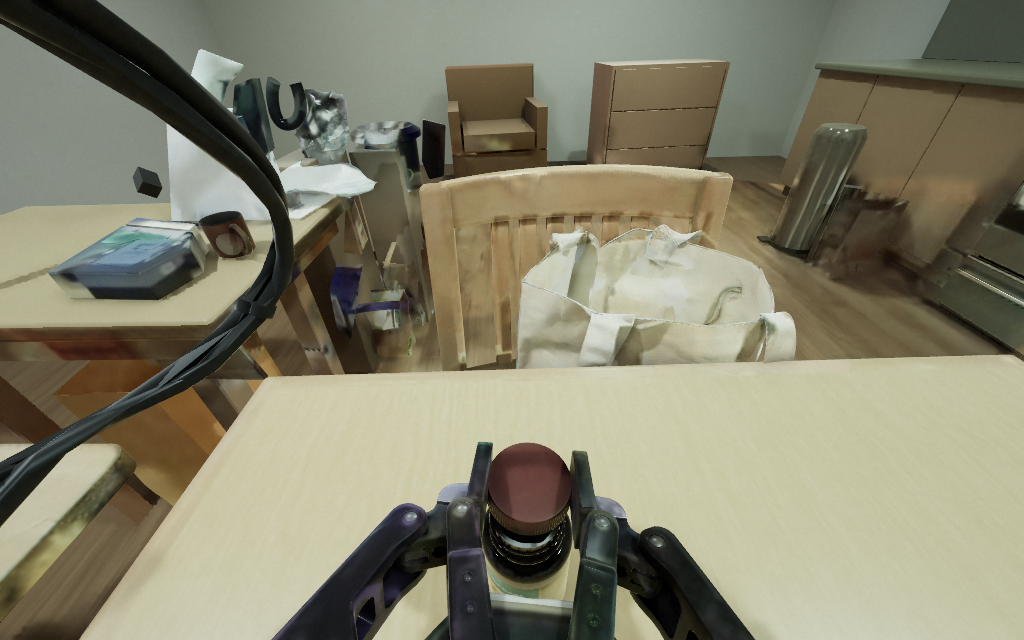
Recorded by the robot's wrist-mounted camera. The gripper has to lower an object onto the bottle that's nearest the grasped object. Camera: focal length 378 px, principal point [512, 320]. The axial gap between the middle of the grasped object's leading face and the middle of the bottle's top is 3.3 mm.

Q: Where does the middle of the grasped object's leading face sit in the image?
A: [528, 490]
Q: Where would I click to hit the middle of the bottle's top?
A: [526, 508]
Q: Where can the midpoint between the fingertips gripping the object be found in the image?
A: [529, 460]
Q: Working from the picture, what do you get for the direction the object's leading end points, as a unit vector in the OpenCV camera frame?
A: [-0.04, 0.79, 0.61]
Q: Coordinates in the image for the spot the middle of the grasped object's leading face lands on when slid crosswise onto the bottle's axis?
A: [526, 504]
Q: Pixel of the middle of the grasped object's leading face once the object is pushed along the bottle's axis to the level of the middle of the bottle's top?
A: [528, 494]
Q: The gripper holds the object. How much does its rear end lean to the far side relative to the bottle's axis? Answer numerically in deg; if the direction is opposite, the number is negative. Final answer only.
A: -1.2
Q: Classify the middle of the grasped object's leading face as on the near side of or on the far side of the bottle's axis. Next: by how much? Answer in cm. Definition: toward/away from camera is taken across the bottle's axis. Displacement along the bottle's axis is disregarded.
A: far side, 0.71 cm
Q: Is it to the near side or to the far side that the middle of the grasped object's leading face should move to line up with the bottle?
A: near side
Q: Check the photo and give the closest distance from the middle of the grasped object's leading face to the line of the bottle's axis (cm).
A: 0.72 cm
